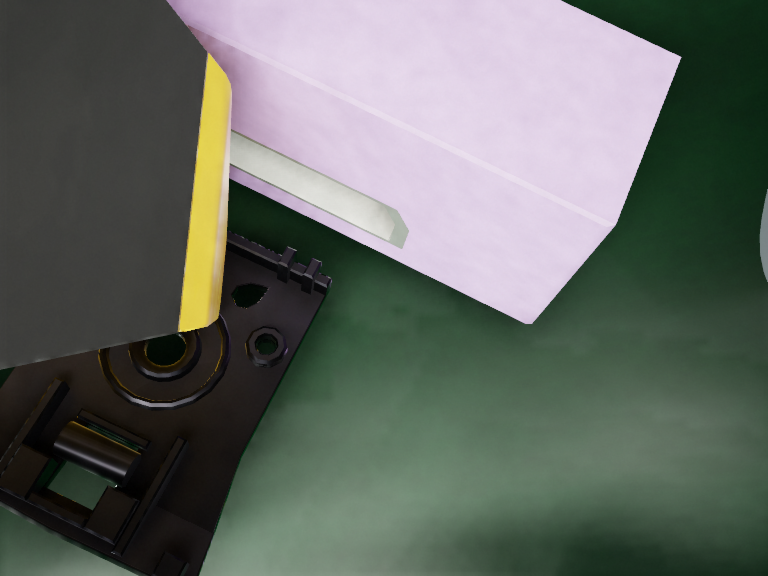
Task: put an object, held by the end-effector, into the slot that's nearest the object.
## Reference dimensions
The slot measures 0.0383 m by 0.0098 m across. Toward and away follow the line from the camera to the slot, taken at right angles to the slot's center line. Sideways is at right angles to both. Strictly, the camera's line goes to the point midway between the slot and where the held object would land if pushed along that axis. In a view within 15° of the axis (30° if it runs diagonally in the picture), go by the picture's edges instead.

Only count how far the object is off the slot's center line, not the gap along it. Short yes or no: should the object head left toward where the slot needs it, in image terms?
No

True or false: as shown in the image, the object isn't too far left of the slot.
False

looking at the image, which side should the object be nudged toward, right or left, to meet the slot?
right

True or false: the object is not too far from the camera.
False
